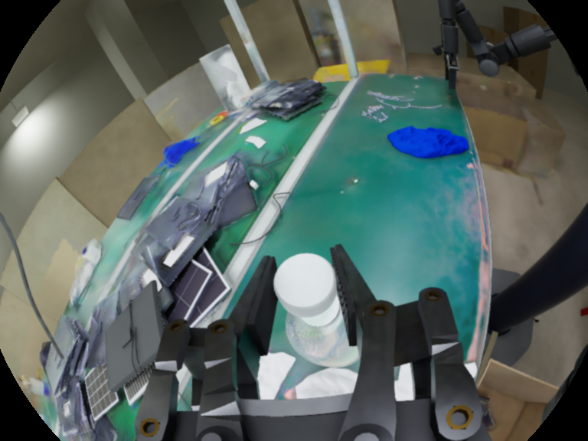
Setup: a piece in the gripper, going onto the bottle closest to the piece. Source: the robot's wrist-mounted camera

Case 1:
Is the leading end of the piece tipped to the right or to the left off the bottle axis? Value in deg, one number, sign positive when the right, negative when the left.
-8

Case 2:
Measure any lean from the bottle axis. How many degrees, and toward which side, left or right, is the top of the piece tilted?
8 degrees, right

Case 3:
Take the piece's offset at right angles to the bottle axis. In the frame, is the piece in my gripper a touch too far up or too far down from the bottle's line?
up
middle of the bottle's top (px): [318, 306]
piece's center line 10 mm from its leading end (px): [305, 283]
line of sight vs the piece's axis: 22 deg
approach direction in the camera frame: [0.31, 0.59, 0.75]
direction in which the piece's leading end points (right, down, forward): [0.17, 0.62, 0.76]
